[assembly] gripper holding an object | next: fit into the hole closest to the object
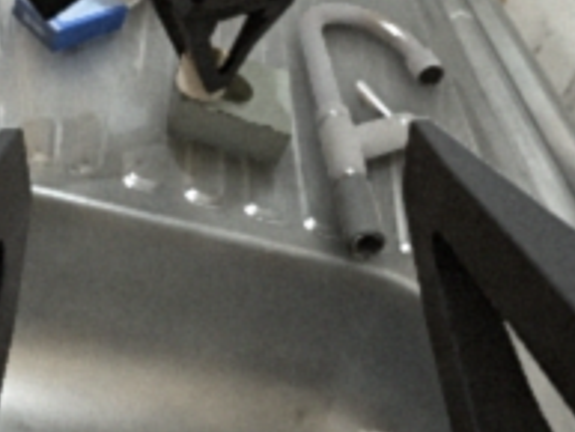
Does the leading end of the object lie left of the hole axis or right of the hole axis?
Left
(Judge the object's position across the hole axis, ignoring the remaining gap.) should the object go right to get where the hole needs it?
yes
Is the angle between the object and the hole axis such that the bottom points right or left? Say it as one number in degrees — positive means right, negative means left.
5.9
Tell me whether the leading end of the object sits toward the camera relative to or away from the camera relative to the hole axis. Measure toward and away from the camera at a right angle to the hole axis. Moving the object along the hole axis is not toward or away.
Toward
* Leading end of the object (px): (200, 85)
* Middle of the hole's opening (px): (229, 85)
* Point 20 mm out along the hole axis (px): (240, 59)
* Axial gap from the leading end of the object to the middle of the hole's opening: 1 mm
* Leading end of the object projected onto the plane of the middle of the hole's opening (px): (199, 87)
